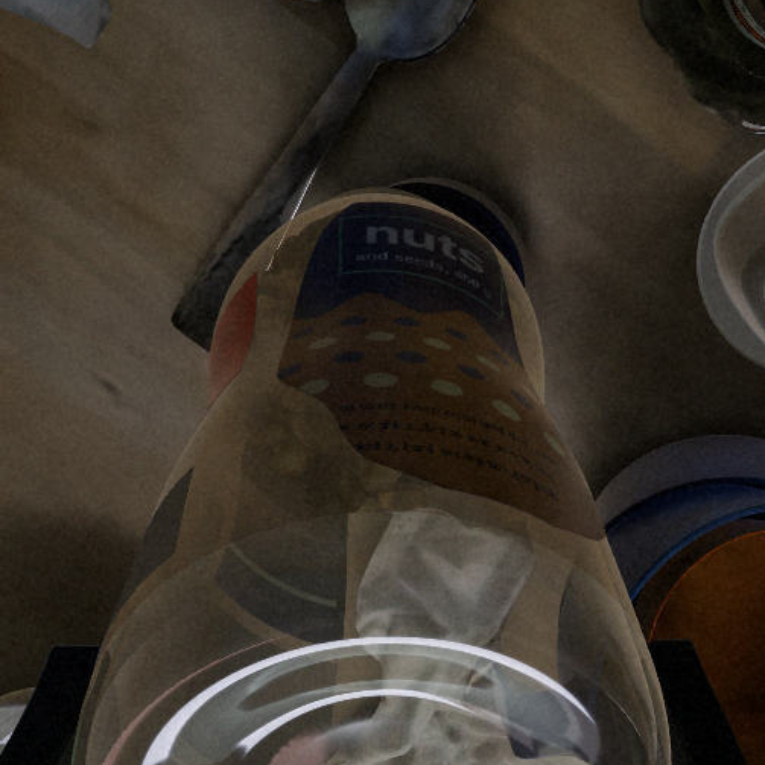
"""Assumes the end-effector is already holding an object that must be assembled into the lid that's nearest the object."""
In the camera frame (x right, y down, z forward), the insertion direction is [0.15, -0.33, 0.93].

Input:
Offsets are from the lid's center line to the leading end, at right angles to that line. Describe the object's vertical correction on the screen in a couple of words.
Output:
Move it down
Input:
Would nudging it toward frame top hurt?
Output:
Yes
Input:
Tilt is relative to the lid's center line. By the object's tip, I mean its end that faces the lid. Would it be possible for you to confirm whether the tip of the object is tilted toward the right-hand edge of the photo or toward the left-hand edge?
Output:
It is tilted toward the left-hand edge.
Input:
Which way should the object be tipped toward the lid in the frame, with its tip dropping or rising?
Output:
dropping
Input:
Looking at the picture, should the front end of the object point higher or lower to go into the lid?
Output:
lower
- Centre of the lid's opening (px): (423, 286)
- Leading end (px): (380, 284)
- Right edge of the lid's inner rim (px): (519, 290)
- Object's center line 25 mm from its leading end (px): (379, 314)
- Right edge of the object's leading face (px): (478, 279)
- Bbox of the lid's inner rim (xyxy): [329, 189, 518, 378]
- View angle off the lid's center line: 18°
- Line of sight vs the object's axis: 20°
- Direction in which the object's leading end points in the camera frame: [-0.10, -0.44, 0.89]
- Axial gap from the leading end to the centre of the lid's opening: 13.7 mm
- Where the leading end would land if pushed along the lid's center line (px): (391, 274)
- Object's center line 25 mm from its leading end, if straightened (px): (357, 303)
